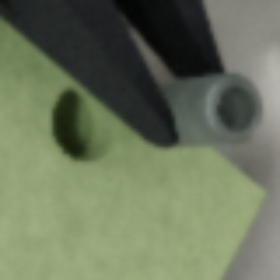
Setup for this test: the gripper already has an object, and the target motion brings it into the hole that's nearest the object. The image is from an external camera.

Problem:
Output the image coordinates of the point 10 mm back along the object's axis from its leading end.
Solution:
(215, 111)

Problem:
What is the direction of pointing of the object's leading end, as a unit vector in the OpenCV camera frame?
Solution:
[-0.47, -0.01, 0.88]

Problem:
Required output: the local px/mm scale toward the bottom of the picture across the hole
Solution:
6.5

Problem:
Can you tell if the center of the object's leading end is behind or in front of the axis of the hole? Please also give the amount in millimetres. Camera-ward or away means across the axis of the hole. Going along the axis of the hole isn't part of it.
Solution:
4 mm behind

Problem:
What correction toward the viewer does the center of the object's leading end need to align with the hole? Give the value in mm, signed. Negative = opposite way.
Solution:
4

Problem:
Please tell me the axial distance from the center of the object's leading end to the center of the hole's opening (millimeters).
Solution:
19

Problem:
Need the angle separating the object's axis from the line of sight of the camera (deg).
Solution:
34

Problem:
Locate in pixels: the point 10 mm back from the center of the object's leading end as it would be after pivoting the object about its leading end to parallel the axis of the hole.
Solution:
(214, 110)

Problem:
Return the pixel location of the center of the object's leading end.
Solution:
(173, 114)

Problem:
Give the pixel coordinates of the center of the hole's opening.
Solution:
(86, 122)

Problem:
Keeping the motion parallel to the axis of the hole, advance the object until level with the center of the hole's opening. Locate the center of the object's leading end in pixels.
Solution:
(107, 120)
